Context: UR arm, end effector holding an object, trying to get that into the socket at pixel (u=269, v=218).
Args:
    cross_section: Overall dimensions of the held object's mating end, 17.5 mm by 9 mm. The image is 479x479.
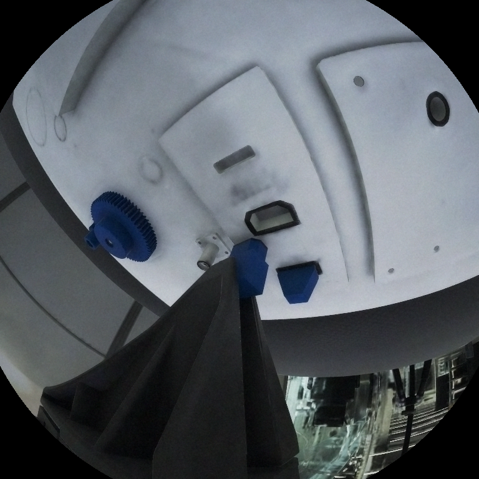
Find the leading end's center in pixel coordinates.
(248, 247)
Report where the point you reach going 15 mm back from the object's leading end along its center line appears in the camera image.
(240, 272)
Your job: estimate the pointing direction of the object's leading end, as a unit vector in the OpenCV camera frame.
[0.26, -0.67, 0.70]
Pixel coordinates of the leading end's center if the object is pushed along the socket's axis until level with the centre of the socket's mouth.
(249, 244)
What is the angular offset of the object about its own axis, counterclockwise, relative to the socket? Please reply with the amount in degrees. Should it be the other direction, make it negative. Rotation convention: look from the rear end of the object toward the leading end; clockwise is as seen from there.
8
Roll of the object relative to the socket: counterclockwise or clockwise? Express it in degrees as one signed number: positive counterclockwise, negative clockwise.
8
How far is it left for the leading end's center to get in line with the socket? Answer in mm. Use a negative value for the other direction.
-5.7
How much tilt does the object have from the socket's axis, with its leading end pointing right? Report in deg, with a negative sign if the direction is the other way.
0
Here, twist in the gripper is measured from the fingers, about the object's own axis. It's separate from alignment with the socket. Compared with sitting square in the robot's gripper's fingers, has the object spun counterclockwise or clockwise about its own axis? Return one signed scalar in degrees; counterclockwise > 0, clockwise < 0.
10
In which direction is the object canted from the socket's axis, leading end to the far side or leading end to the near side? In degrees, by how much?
0°
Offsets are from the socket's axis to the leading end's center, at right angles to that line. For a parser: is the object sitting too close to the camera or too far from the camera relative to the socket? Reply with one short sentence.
It is too far from the camera.
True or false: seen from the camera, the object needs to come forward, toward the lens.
True
